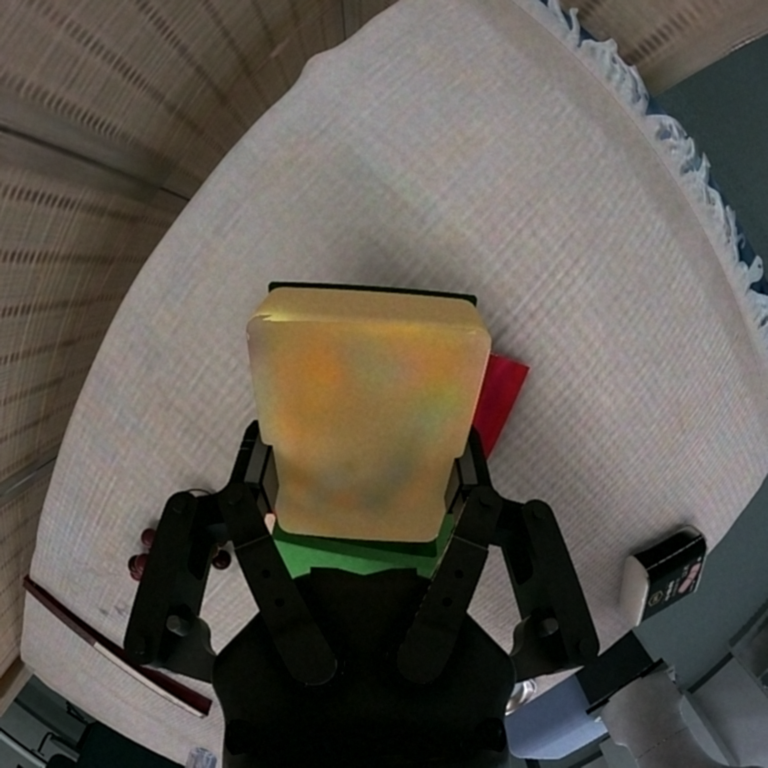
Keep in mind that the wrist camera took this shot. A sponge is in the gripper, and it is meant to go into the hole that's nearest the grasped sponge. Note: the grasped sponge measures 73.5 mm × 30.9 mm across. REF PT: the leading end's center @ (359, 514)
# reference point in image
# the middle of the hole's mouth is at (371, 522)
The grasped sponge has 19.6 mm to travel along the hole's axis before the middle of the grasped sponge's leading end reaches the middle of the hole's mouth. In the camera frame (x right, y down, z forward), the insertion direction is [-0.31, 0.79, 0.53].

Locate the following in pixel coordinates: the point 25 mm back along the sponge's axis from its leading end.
(360, 481)

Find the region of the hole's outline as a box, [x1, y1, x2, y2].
[298, 484, 437, 558]

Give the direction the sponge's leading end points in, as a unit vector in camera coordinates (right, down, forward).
[-0.07, 0.83, 0.56]

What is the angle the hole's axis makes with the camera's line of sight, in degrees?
38

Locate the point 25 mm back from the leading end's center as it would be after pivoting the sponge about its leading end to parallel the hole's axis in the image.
(374, 483)

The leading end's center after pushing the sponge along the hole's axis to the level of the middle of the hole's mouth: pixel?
(349, 535)

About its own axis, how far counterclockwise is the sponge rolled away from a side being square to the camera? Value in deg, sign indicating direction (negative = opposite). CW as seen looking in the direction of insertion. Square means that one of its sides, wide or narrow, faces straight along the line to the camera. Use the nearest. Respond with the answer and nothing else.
-1

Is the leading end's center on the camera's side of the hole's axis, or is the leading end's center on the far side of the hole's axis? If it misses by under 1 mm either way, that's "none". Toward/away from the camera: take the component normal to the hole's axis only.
Camera's side

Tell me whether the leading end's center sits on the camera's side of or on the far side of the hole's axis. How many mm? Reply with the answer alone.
14.2 mm to the camera's side

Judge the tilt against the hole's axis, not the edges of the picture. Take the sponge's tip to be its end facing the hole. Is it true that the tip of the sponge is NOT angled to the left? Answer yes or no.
yes

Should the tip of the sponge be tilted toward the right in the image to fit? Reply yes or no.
no
